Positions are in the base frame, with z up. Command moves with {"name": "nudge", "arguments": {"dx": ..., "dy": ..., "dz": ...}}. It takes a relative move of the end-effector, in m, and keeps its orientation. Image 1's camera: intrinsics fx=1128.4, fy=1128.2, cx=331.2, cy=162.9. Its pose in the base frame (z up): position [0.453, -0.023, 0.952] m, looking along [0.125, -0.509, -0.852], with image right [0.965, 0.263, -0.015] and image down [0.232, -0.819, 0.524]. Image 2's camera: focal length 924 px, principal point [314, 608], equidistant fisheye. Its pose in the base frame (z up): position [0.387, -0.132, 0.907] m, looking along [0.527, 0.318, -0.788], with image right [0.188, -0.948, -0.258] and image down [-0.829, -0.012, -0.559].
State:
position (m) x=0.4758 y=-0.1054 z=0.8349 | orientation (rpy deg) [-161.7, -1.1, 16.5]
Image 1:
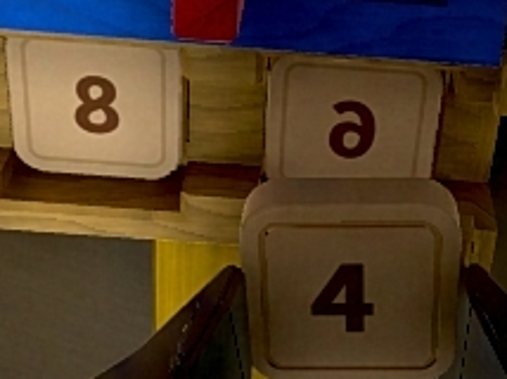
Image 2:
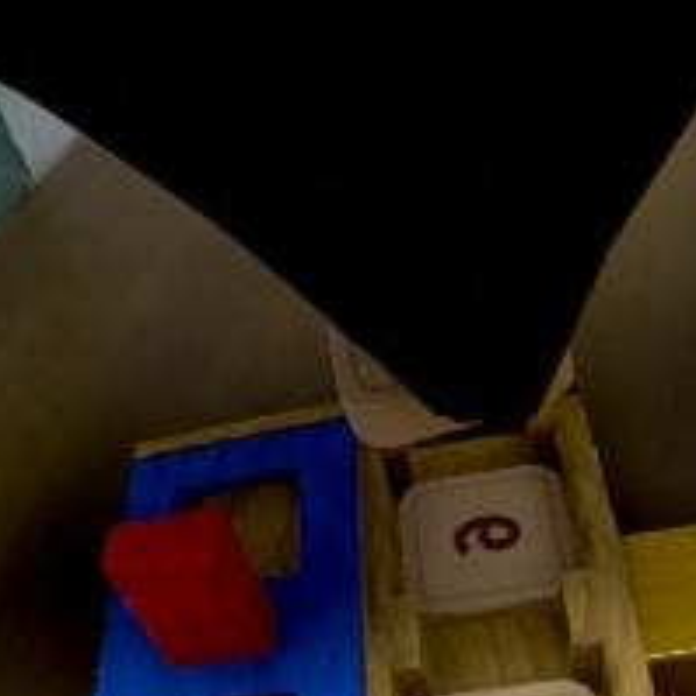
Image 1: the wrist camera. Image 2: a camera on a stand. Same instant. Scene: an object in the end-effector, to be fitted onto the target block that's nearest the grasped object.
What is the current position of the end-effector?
x=0.4758 y=-0.1054 z=0.8349
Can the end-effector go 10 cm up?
{"name": "nudge", "arguments": {"dx": 0.0000, "dy": 0.0000, "dz": 0.1000}}
